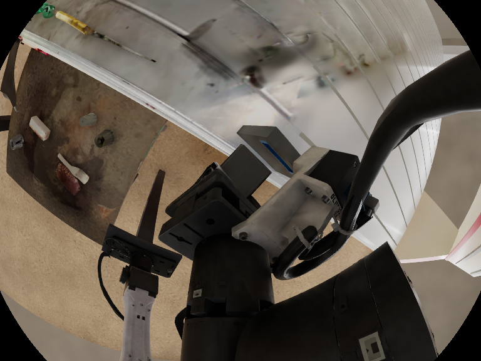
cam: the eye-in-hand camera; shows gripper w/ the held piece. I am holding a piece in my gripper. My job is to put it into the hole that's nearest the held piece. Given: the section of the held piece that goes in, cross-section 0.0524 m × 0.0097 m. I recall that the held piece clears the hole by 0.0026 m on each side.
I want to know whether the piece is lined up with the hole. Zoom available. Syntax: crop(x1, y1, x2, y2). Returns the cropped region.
crop(220, 100, 330, 210)
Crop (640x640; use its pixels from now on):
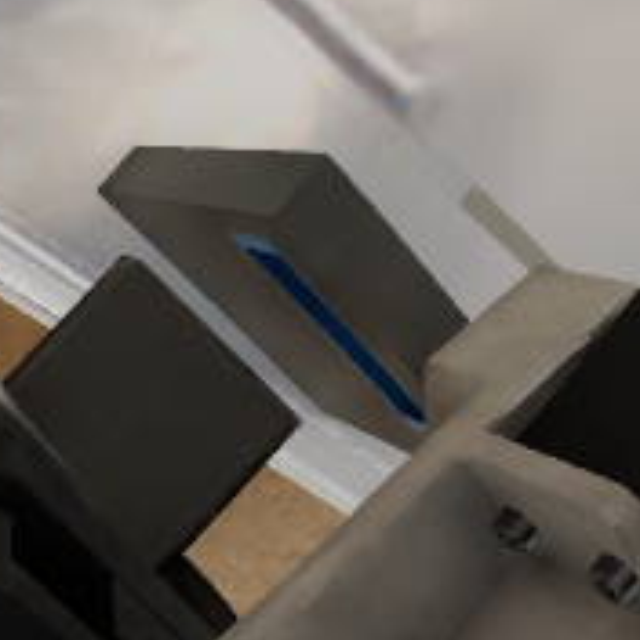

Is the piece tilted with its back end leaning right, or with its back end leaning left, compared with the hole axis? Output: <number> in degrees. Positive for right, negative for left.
-1.1

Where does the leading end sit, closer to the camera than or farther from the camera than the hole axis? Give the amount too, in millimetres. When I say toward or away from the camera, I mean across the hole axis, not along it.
Unclear from this view: probably between 12 mm closer and 2 mm farther. A closer look or another angle would help.

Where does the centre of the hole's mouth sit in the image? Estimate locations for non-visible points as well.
(346, 341)

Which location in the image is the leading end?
(217, 339)

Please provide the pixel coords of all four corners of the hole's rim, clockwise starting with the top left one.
(243, 246), (277, 254), (440, 431), (403, 415)

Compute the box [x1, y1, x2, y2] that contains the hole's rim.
[243, 246, 440, 431]

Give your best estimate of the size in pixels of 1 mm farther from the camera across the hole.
1.1

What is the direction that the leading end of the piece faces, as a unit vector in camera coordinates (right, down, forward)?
[0.65, -0.76, -0.01]

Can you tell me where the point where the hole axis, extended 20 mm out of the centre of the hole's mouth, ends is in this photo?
(287, 414)

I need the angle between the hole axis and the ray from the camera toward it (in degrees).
77.4 deg

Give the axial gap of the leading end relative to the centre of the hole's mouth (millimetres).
18 mm

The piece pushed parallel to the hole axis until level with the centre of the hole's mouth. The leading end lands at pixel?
(270, 274)

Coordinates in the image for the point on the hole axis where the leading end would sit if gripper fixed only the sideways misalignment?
(294, 406)

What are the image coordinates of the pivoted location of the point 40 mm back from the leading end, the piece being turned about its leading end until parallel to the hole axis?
(92, 490)
